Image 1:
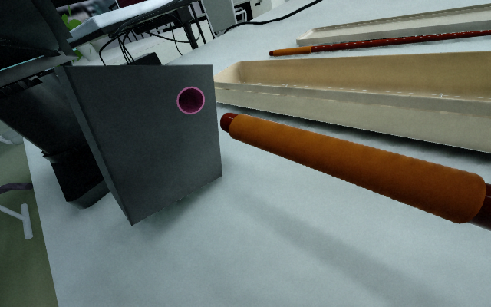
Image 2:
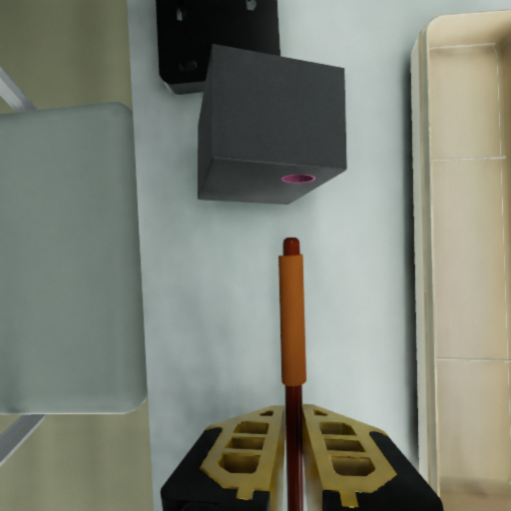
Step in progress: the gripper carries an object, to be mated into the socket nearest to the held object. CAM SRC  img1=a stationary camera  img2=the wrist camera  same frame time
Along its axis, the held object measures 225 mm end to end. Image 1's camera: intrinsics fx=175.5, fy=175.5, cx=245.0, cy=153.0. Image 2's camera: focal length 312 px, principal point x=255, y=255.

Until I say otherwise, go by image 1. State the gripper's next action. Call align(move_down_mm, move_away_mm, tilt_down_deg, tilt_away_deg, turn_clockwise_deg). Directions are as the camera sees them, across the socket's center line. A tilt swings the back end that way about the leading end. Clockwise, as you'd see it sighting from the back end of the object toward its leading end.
align(-4.9, 0.0, -2, -2, 0)
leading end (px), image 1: x=224, y=121
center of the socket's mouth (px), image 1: x=191, y=100
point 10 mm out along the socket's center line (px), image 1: x=205, y=103
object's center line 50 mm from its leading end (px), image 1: x=394, y=176
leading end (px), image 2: x=291, y=237
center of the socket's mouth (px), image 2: x=298, y=178
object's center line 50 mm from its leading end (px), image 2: x=293, y=357
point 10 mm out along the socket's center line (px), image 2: x=298, y=203
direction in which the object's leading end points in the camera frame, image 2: [-0.02, -1.00, 0.00]
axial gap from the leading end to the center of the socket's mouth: 0.023 m
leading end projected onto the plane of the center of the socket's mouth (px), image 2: x=290, y=181
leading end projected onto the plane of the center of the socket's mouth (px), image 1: x=189, y=111

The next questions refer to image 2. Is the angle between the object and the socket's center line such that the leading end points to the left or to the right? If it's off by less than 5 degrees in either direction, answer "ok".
ok

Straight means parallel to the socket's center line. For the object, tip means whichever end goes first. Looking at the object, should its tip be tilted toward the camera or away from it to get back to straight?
away

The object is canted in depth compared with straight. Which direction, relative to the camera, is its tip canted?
Toward the camera
